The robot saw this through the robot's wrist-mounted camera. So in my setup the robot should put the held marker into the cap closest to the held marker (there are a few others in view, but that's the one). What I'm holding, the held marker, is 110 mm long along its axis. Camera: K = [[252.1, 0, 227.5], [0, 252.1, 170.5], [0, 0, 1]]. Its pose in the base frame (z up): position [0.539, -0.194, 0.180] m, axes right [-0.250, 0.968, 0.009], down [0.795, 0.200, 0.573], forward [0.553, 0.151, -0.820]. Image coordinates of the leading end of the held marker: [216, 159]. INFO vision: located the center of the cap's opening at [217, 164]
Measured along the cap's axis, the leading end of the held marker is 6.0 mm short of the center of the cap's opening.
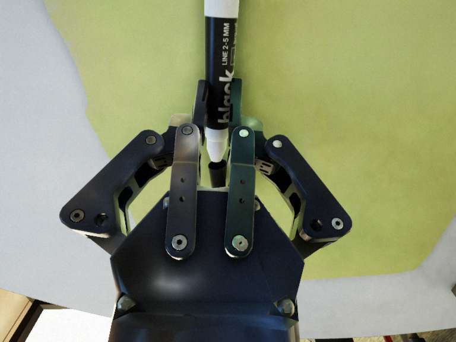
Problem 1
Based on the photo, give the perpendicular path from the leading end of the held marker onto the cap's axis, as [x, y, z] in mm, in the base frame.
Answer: [0.1, -0.1, -2.1]
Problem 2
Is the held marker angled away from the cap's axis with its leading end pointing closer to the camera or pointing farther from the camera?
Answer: farther
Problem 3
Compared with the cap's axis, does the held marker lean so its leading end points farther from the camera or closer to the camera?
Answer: farther
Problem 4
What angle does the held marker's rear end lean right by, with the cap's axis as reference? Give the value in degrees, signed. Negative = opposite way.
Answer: +13
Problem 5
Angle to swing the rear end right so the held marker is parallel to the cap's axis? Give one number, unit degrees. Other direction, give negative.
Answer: -13
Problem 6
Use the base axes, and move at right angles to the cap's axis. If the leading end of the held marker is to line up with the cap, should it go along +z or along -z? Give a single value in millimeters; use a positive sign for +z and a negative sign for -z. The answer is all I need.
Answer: -2.1
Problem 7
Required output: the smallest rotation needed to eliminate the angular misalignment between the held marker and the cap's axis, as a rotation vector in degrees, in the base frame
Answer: [0, -1, 13]
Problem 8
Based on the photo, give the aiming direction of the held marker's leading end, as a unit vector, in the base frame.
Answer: [0.98, 0.19, 0.00]
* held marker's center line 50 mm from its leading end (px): [218, 93]
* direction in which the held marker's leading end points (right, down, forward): [-0.06, 0.82, 0.57]
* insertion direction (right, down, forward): [0.17, 0.82, 0.55]
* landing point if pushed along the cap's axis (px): [217, 166]
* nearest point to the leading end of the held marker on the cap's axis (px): [216, 157]
